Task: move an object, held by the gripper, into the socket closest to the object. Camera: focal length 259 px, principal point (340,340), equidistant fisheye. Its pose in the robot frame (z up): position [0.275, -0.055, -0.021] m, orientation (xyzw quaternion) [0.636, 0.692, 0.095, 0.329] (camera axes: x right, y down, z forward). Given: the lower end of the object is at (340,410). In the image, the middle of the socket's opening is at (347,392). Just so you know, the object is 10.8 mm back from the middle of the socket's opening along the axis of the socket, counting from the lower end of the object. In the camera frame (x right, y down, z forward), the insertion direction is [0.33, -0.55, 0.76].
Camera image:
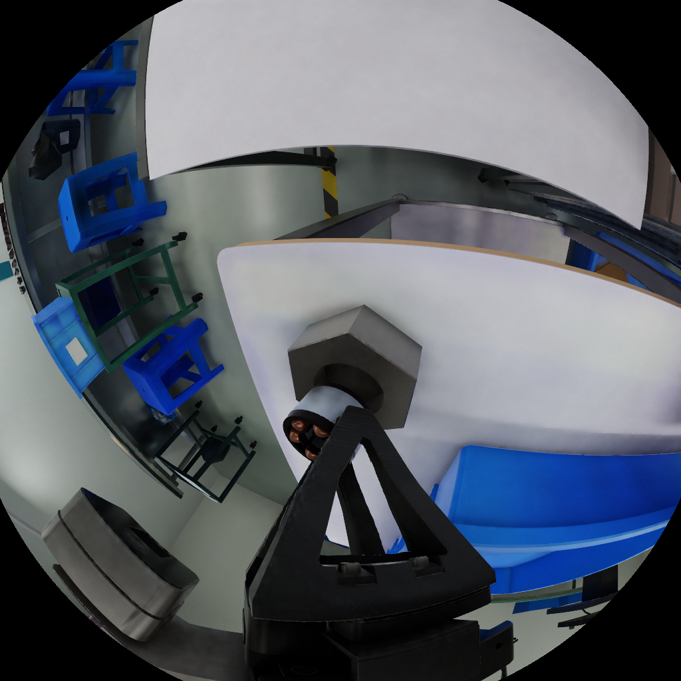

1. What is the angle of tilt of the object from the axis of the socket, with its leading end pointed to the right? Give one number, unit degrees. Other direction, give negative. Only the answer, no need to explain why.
9
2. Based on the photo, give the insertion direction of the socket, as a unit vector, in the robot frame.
[0.00, 0.00, -1.00]
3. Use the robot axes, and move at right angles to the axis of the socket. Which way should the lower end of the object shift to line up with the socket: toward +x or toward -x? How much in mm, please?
-x, 2.3 mm
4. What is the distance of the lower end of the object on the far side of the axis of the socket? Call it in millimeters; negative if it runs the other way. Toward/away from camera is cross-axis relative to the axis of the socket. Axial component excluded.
2.2
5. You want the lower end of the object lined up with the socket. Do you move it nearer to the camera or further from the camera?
Nearer
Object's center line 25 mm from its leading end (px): (313,446)
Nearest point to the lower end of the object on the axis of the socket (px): (340,407)
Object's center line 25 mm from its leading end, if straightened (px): (321,451)
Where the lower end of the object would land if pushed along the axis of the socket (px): (347,395)
